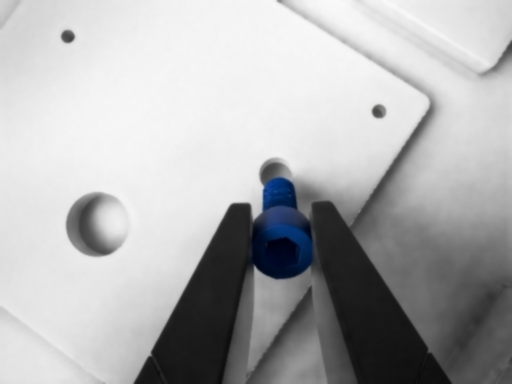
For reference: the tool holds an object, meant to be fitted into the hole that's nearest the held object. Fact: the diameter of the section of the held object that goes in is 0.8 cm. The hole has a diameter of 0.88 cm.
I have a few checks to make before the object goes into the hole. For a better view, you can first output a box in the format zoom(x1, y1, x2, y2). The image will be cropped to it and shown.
zoom(200, 120, 360, 280)
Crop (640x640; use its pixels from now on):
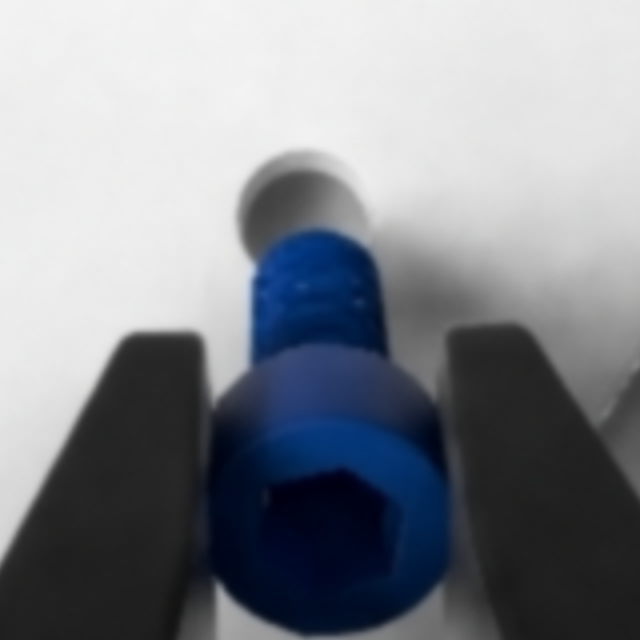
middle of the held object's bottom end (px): (315, 285)
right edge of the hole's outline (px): (374, 216)
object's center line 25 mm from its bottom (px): (327, 499)
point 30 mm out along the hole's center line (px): (305, 147)
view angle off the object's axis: 25°
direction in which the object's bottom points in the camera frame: [0.03, -0.43, 0.90]
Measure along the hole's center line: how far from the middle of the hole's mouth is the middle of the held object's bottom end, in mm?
Unclear when looking along the axis: probably 4 to 16 mm. A side view would settle it.
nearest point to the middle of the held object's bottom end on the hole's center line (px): (306, 207)
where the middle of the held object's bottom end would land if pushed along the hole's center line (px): (315, 291)
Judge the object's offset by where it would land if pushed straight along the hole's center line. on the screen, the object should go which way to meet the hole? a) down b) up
b
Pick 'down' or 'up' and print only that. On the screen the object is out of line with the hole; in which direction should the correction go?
up
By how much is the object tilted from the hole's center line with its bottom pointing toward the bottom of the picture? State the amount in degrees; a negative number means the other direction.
-29
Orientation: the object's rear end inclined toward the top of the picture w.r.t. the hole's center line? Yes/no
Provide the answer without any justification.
no
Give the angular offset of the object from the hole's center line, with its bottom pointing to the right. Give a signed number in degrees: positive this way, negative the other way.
-1
